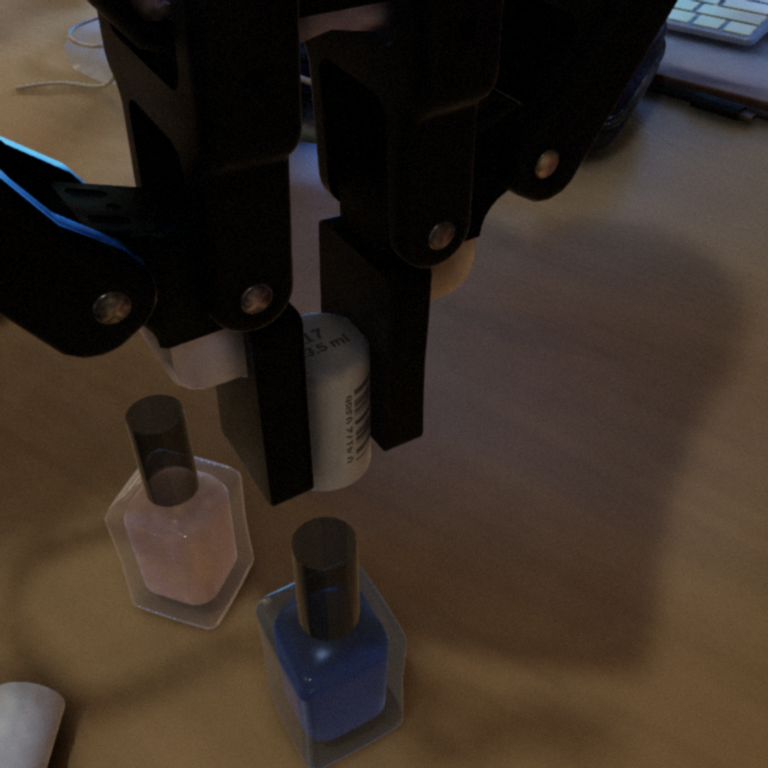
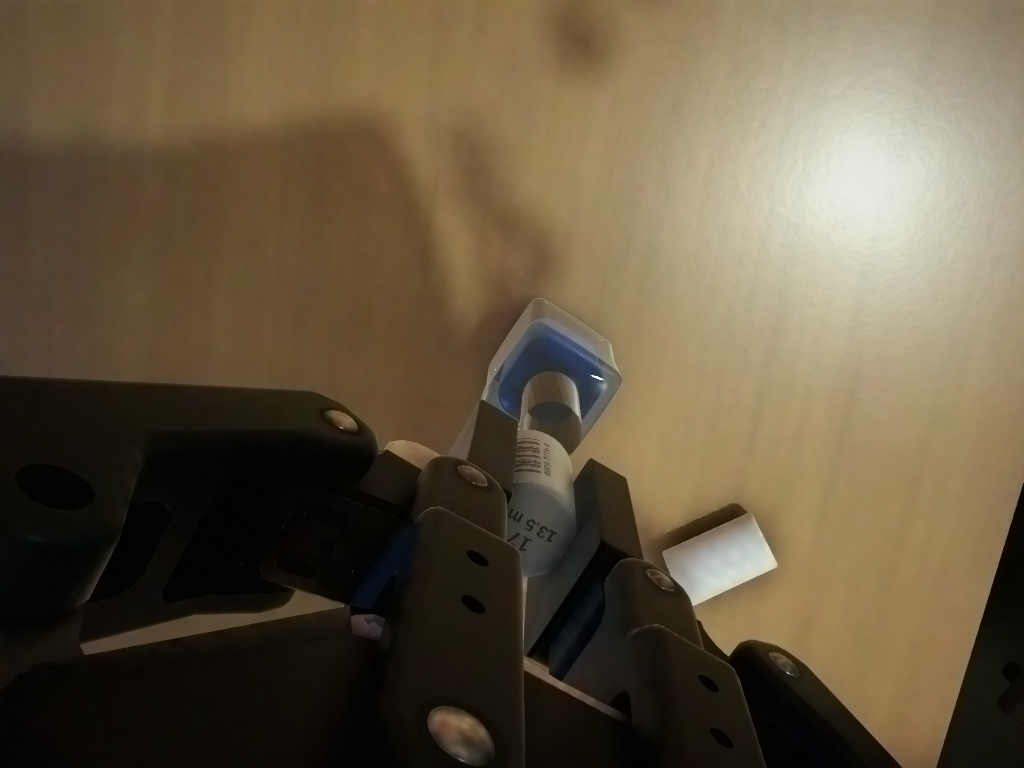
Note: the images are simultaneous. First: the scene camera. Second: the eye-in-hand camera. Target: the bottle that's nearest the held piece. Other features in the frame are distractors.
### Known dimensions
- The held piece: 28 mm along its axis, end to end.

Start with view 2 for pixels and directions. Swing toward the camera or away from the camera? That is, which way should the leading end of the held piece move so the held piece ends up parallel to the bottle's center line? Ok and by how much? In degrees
Toward, 1°
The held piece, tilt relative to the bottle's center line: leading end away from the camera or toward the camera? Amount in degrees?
Away, 1°
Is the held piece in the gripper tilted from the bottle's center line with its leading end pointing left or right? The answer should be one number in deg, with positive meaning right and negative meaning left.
-1
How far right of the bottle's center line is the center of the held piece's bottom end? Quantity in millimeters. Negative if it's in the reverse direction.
-4.6
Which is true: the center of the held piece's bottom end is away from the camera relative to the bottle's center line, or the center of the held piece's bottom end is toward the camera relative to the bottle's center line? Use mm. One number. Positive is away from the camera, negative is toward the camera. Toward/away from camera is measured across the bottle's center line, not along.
2.0
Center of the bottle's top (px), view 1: [324, 542]
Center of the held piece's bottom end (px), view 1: [324, 456]
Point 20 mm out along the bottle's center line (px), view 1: [320, 474]
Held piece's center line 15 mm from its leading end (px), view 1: [321, 397]
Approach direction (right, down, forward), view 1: [-0.01, 0.74, 0.67]
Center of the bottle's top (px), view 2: [550, 431]
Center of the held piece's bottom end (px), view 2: [526, 472]
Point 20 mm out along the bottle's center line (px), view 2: [551, 464]
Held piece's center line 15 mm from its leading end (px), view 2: [525, 502]
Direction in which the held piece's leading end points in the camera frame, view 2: [0.03, -0.25, 0.97]
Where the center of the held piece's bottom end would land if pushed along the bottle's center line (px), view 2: [528, 439]
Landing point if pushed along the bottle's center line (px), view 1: [328, 522]
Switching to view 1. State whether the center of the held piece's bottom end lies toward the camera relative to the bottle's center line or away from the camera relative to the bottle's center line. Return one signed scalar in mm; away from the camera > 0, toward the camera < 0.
4.9
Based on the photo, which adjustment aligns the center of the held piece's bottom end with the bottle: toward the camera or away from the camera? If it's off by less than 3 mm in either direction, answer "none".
Toward
